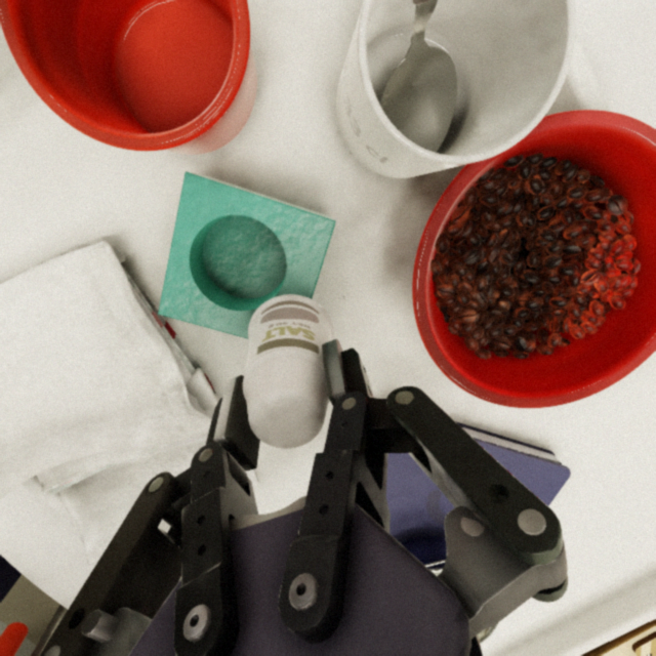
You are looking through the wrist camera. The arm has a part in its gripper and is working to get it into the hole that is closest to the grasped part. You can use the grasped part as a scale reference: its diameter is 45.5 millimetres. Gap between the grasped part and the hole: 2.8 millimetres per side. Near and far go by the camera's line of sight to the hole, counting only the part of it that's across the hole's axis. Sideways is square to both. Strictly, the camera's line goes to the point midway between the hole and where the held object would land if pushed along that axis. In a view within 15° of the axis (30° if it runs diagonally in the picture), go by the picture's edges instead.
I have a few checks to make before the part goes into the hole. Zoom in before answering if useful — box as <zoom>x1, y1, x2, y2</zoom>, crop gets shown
<zoom>90, 160, 450, 520</zoom>
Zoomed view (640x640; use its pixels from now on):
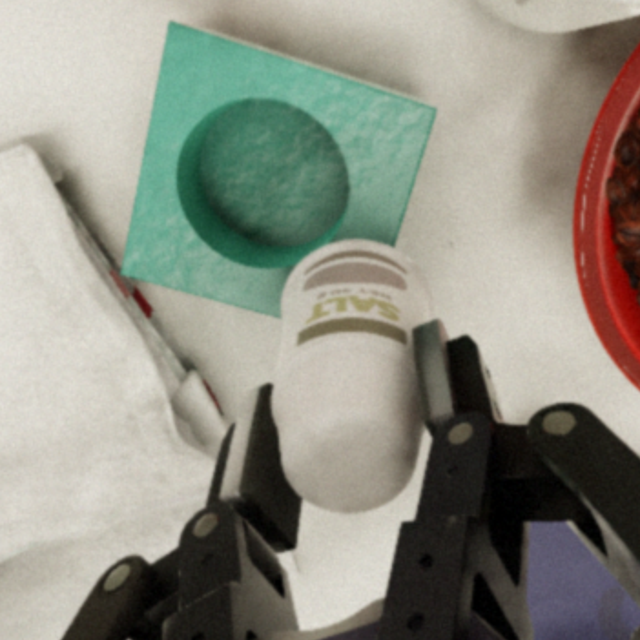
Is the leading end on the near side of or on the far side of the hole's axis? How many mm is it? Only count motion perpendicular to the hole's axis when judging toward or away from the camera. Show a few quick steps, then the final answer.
Leading end at [358, 308], hole at [263, 186]
Gap along the axis ≈ 11.4 mm
Pushed straight in, it lands at [359, 296]
Its miss has a component of 63.8 px to the far side
Scale that way ≈ 3.12 px/mm
Offset = 63.8 / 3.12 = 20.4 mm
Answer: 20.4 mm to the far side
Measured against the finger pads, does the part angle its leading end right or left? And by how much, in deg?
1 degree left
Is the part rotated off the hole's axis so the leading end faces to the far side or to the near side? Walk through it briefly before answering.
Leading end at [358, 308]
50 mm back along its center line: [352, 409]
If it were straight, that would be at [349, 379]
The difference has a component of 28.6 px to the far side
At about 3.89 px/mm, that's 28.6 / 3.89 = 7.4 mm
Its rear end leans asin(7.4 / 50) = 9° that way, so its leading end points to the near side
Answer: Near side
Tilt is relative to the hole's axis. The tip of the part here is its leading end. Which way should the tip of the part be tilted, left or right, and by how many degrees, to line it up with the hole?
Right, 4 degrees
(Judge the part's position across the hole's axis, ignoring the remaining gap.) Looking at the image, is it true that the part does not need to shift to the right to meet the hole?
Yes
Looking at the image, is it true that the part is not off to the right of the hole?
No
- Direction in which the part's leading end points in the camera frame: [-0.06, -0.47, 0.88]
